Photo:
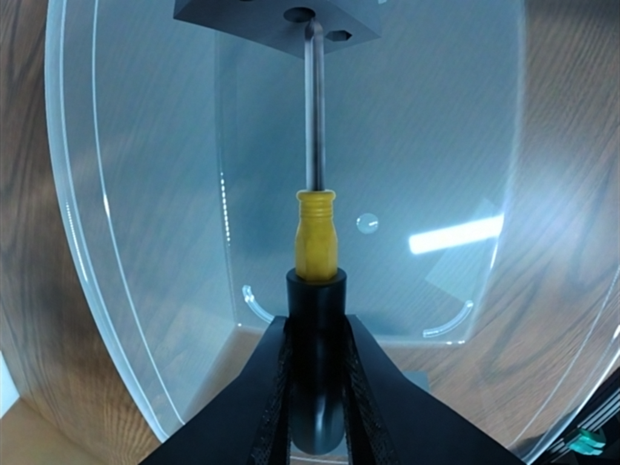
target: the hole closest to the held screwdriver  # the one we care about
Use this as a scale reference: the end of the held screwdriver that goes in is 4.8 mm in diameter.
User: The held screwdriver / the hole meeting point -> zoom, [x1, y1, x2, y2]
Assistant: [220, 0, 400, 180]
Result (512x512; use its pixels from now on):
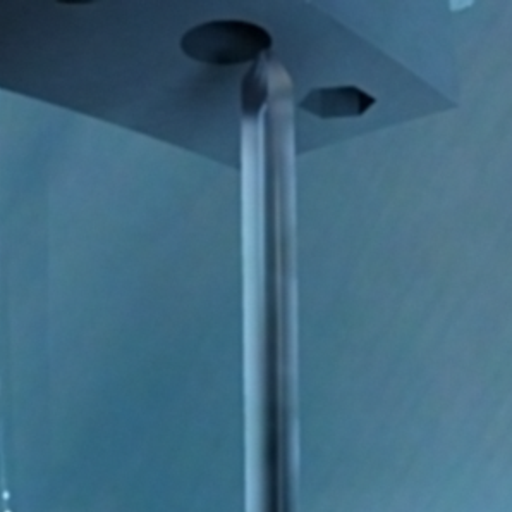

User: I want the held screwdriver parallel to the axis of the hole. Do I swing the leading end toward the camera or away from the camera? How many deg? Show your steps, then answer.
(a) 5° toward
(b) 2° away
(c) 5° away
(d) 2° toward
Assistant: If it were straight, the held screwdriver would be seen about 59° from end-on
It's seen about 64° from end-on
Its rear end leans 64 - 59 = 5° away from the camera, so its leading end points toward the camera
So: c

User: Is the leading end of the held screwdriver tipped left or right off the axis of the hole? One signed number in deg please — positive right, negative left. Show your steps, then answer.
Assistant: Leading end at (266, 49)
30 mm back along its center line: (271, 346)
If it were straight, that would be at (276, 340)
The difference has a component of 4.6 px left
At about 11.15 px/mm, that's 4.6 / 11.15 = 0.4 mm
Its rear end leans asin(0.4 / 30) = 1° that way, so its leading end points right
So: 1

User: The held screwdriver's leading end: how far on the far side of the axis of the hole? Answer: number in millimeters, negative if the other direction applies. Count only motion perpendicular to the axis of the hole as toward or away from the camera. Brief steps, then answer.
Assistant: Leading end at (266, 49), hole at (226, 43)
Gap along the axis ≈ 3.0 mm
Pushed straight in, it lands at (265, 25)
Its miss has a component of 16.8 px toward the camera
Scale that way ≈ 5.04 px/mm
Offset = 16.8 / 5.04 = 3.3 mm
So: -3.3

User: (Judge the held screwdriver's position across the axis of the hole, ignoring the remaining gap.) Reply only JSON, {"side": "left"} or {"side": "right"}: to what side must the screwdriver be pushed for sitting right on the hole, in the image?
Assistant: {"side": "left"}

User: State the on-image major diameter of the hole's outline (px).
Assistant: 92

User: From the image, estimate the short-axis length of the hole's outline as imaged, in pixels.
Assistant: 45

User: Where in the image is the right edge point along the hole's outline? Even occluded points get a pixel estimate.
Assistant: (272, 42)

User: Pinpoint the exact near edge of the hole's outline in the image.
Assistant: (224, 20)

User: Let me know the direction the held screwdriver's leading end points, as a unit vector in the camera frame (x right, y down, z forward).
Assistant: [-0.01, -0.97, -0.23]

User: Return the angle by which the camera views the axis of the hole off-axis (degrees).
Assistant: 58
